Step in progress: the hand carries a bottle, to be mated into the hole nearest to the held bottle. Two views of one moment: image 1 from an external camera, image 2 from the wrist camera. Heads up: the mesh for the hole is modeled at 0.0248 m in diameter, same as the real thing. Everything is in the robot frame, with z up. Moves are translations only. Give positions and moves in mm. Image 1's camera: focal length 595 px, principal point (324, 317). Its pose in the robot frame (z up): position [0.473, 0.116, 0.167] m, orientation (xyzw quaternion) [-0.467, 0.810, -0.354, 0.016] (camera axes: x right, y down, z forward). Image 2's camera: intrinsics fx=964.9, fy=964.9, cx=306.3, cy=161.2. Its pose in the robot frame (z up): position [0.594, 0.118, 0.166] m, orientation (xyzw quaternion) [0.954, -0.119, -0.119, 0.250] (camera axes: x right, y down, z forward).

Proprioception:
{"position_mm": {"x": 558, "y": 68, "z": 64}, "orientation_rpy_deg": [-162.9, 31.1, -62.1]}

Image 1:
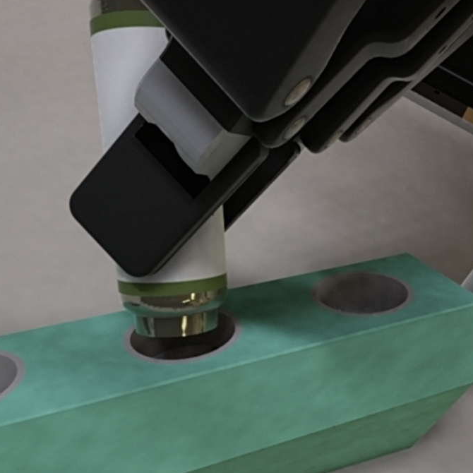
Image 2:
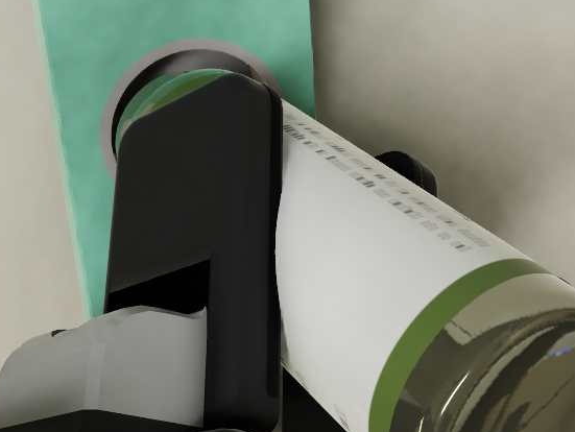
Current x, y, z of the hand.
{"x": 558, "y": 68, "z": 64}
